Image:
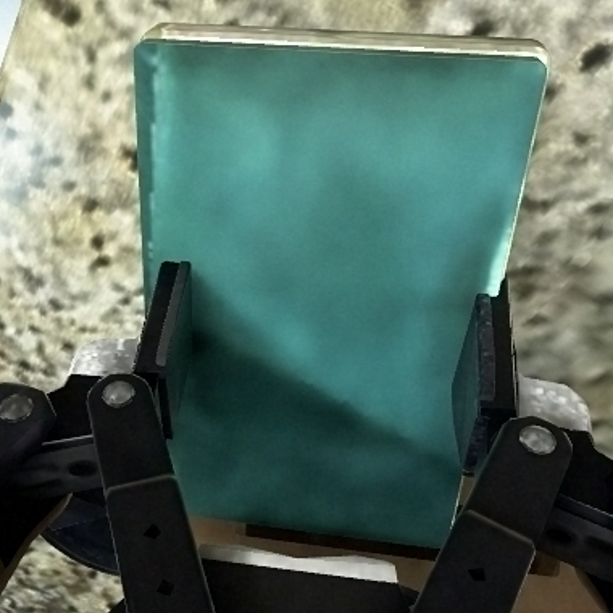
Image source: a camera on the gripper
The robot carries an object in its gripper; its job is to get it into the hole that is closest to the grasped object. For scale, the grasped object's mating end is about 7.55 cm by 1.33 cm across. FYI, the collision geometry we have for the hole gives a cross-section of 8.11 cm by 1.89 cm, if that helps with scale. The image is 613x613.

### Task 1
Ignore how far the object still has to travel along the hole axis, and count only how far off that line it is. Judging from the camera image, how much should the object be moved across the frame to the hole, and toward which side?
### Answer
24.3 mm toward the right
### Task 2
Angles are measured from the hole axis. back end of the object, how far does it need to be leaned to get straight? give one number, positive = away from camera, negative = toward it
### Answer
-7°
